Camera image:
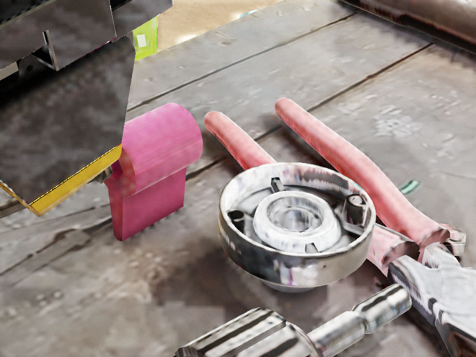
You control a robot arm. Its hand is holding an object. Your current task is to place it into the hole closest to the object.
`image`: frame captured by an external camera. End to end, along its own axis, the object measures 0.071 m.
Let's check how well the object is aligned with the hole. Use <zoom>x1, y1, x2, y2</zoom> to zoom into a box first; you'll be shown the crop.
<zoom>50, 120, 150, 220</zoom>
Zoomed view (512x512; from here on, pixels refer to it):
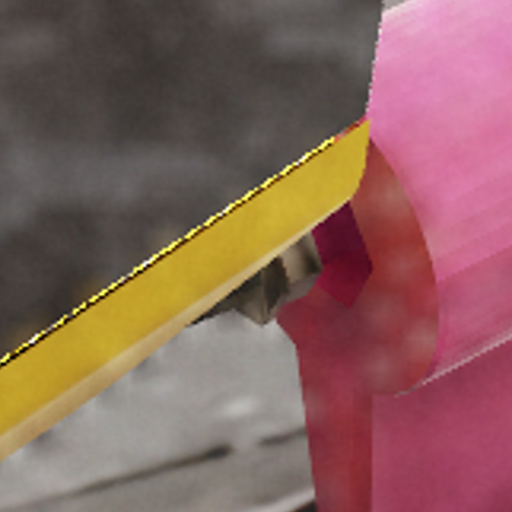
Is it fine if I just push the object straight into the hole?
Not yet. Swing the object's back end 3.8 degrees toward the bottom of the picture and 3.2 degrees further from the camera, pivoting on its leading end. Then slide it straight in.
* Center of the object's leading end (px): x=292, y=249
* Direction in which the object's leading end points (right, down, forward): [0.67, -0.32, 0.66]
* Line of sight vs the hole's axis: 59.6 degrees
